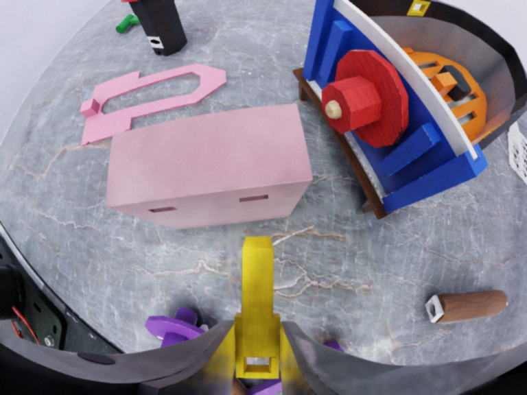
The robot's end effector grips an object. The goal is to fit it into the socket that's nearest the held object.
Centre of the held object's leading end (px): (258, 236)
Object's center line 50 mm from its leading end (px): (257, 347)
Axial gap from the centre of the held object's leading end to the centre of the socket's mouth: 17.7 mm
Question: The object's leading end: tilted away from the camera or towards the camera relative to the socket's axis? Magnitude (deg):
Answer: Towards, 1 deg
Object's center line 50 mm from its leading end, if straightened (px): (272, 347)
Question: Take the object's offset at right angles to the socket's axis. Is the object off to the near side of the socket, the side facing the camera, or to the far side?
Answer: near
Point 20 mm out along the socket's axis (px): (258, 242)
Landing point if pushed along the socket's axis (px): (253, 196)
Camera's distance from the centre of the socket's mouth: 10.5 cm
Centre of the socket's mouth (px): (253, 198)
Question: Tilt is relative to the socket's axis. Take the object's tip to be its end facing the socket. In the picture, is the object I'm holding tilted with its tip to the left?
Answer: No
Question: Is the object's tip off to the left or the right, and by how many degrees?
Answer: The right, 7°
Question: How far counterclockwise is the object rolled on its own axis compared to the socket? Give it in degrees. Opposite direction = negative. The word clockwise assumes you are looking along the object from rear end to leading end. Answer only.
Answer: +1
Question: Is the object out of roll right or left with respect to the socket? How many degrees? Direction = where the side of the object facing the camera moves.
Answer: Left, 1 deg
